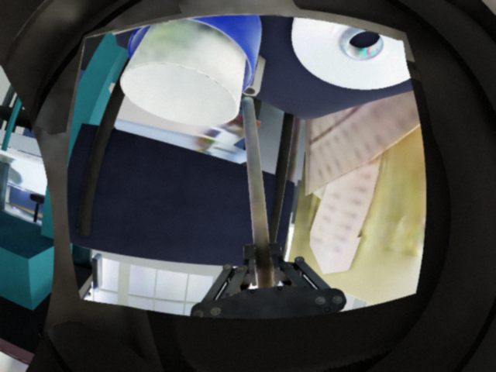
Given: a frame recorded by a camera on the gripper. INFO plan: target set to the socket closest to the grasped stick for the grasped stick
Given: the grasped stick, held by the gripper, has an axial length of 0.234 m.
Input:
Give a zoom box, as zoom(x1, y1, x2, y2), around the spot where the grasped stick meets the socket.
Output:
zoom(210, 60, 310, 160)
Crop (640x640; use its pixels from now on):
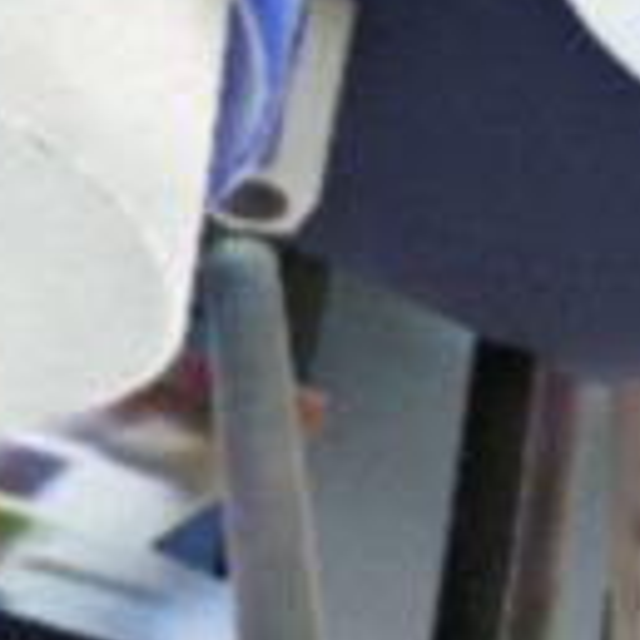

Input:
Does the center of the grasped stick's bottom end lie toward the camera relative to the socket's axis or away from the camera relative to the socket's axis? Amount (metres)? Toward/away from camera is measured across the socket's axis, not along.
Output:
away, 0.0005 m

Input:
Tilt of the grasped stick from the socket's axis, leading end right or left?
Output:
left

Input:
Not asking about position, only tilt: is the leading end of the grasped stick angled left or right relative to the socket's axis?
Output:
left

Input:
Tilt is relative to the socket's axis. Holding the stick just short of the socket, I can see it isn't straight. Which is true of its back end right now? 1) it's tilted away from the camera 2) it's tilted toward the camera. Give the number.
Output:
2

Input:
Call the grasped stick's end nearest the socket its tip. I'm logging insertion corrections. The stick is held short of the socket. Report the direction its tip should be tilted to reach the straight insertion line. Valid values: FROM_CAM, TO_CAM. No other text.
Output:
TO_CAM

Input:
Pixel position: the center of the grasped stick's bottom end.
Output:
(239, 261)

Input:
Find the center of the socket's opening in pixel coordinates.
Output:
(250, 200)

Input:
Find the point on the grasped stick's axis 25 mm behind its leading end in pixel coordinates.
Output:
(250, 370)

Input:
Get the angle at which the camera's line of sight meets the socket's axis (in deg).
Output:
58.2°

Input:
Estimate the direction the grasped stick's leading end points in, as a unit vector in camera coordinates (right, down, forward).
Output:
[-0.08, -0.93, 0.35]

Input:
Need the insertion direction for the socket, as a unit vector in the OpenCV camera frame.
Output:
[0.18, -0.98, 0.12]

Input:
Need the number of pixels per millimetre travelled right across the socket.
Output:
5.6

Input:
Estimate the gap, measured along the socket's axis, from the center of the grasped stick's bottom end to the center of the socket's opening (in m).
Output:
0.0127 m

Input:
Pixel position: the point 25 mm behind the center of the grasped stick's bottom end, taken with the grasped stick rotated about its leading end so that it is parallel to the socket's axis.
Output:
(212, 387)

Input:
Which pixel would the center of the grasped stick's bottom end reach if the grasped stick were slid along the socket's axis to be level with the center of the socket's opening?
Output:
(251, 202)
